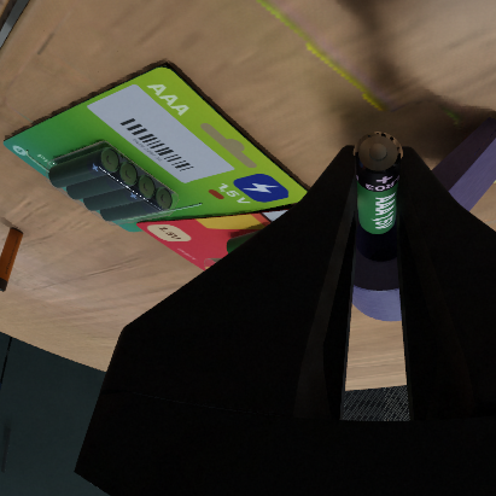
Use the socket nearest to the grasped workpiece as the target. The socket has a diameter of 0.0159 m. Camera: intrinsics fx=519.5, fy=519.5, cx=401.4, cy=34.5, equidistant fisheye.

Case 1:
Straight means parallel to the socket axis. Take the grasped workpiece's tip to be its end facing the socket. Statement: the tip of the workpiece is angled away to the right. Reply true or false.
false

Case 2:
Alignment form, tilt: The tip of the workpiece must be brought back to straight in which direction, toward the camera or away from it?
The tip must be brought back 9.8° toward the camera.

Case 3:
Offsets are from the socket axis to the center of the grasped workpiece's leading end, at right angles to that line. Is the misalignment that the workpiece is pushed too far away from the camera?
Yes
